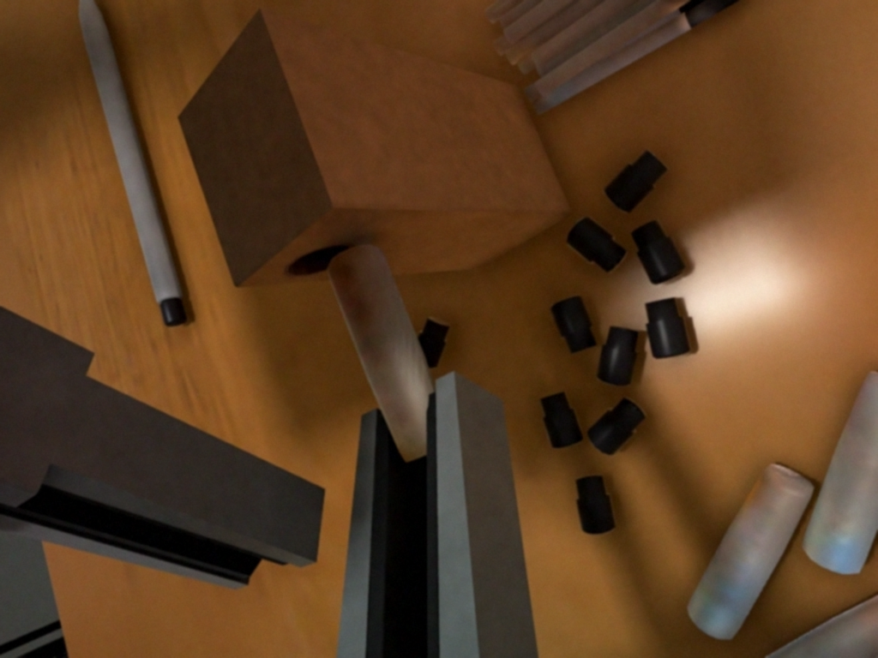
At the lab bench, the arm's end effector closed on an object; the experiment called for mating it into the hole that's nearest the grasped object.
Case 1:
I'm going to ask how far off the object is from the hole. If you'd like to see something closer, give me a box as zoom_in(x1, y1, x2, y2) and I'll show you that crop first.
zoom_in(160, 100, 490, 430)
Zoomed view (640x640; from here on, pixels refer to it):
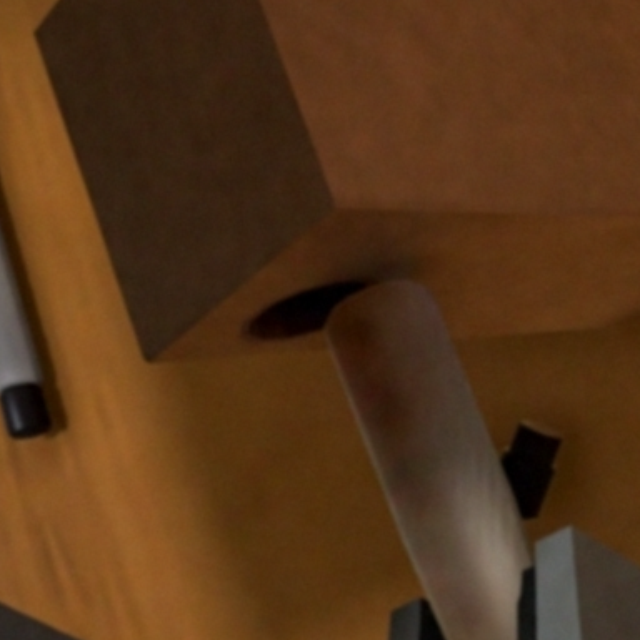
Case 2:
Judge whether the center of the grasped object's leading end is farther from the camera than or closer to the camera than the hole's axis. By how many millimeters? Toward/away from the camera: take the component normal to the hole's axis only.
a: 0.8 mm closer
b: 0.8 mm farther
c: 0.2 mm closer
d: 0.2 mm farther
a
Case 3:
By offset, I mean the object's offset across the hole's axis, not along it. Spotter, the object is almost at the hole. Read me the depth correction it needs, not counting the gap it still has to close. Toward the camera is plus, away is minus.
-0.8 mm
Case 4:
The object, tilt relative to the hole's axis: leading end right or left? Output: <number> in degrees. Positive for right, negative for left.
-1
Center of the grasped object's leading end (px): [372, 299]
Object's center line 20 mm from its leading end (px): [450, 497]
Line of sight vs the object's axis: 73 degrees
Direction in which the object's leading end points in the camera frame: [-0.37, -0.92, 0.14]
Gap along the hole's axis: 1.0 mm
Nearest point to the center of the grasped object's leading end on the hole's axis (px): [315, 321]
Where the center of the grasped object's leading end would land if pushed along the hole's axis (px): [368, 289]
